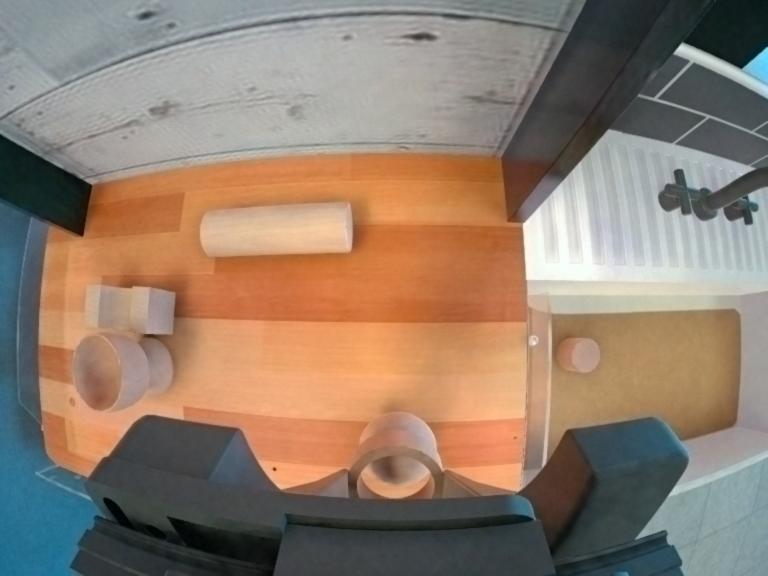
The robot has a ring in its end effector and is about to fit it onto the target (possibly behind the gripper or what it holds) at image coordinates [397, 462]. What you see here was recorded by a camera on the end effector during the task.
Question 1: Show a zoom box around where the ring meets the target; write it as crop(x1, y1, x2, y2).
crop(300, 360, 460, 520)
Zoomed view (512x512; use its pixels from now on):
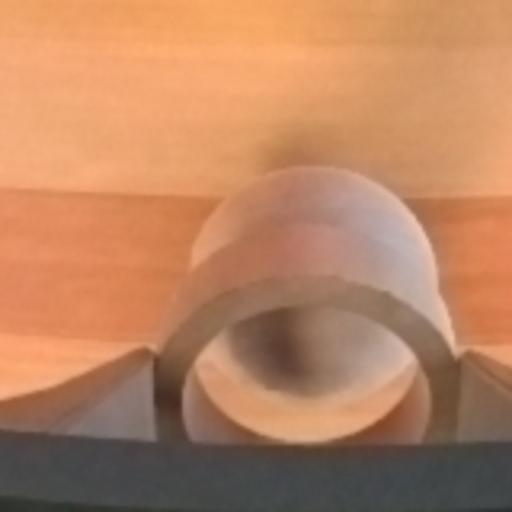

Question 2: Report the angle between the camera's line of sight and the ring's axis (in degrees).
31

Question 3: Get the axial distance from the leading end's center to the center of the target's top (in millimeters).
8.3

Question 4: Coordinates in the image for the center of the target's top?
[312, 327]

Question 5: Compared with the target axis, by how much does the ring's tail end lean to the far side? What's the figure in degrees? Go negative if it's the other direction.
10

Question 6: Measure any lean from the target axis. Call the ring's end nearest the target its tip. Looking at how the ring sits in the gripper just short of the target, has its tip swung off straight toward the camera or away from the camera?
Its tip has swung 10° toward the camera.

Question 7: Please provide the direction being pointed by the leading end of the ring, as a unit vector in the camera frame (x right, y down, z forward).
[0.03, -0.05, 1.00]

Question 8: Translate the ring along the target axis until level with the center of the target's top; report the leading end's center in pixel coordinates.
[306, 332]

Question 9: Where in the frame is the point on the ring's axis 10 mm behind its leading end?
[306, 388]

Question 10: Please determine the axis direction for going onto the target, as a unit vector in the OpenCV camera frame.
[0.03, 0.12, 0.99]

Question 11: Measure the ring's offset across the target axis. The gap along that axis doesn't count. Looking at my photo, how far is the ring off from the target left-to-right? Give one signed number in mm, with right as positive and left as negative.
-0.8 mm

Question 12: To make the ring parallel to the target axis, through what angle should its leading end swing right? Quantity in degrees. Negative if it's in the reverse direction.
0

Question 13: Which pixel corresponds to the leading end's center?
[306, 351]

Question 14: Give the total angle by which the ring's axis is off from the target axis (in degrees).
10
